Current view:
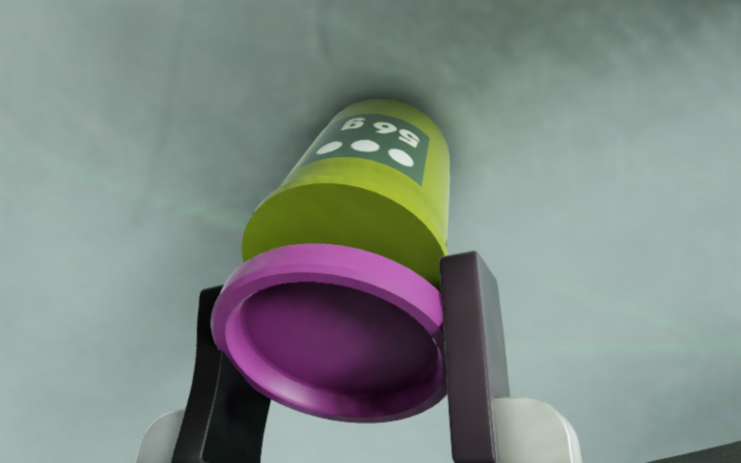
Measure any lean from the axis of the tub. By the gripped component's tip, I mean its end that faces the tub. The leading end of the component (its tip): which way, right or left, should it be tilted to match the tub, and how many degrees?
Right, 2.0°

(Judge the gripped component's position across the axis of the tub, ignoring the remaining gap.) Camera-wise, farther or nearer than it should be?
Farther

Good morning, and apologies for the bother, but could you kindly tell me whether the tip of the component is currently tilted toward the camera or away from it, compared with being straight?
Toward

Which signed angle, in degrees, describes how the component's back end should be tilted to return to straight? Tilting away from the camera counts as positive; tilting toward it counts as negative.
-3.9°

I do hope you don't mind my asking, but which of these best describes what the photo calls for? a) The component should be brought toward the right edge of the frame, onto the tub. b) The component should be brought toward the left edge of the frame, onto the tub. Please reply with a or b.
b

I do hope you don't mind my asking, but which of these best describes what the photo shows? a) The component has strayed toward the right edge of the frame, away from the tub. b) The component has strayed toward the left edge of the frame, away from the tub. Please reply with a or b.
a
